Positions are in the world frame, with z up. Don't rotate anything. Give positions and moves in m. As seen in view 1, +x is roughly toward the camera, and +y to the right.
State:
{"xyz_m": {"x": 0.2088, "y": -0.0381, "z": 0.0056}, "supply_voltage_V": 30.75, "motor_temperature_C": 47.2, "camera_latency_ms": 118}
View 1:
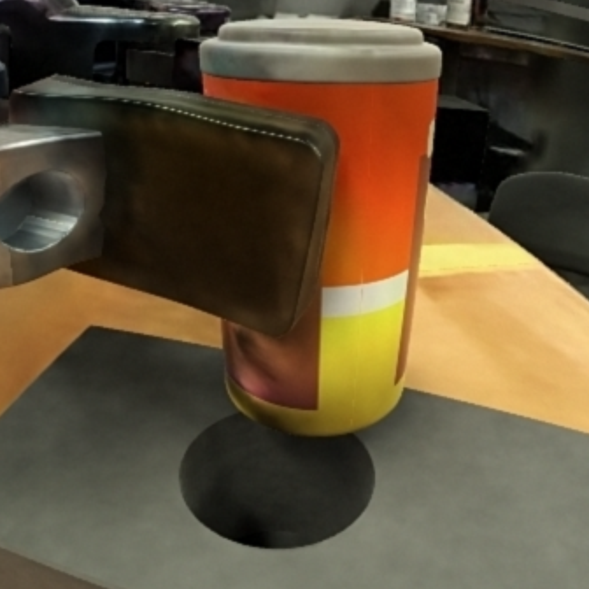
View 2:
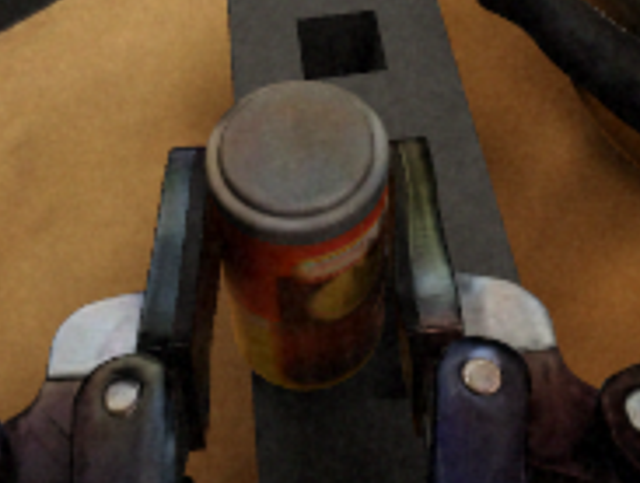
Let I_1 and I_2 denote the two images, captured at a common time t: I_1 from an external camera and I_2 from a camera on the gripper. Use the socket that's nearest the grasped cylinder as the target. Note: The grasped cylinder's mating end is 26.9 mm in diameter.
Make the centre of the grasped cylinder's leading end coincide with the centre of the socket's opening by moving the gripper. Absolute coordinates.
{"x": 0.2227, "y": -0.0430, "z": 0.0001}
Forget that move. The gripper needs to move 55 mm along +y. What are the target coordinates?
{"x": 0.2088, "y": 0.0169, "z": 0.0056}
